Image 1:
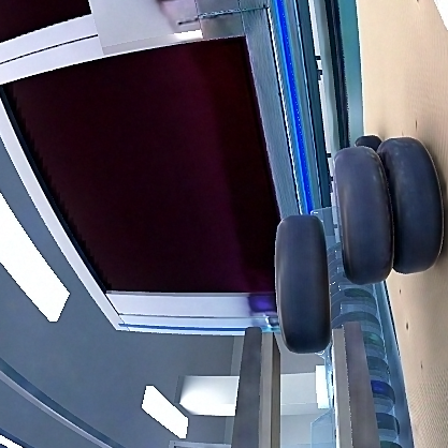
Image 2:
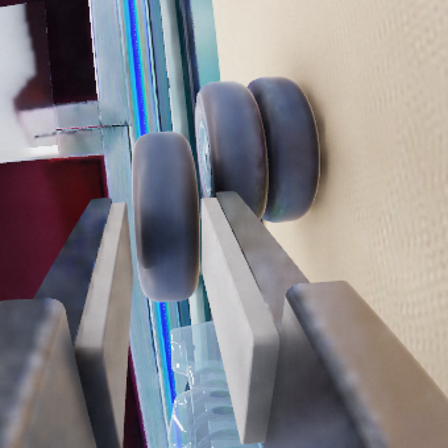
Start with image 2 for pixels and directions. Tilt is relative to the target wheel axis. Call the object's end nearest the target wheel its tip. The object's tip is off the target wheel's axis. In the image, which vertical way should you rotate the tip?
Up

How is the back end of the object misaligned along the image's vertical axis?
Tilted up

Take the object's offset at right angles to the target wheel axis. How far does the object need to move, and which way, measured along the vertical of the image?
16 mm toward the top

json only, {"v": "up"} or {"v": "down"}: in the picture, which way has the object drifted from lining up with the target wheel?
{"v": "down"}

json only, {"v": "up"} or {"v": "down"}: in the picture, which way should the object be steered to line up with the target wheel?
{"v": "up"}

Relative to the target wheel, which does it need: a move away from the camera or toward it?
away
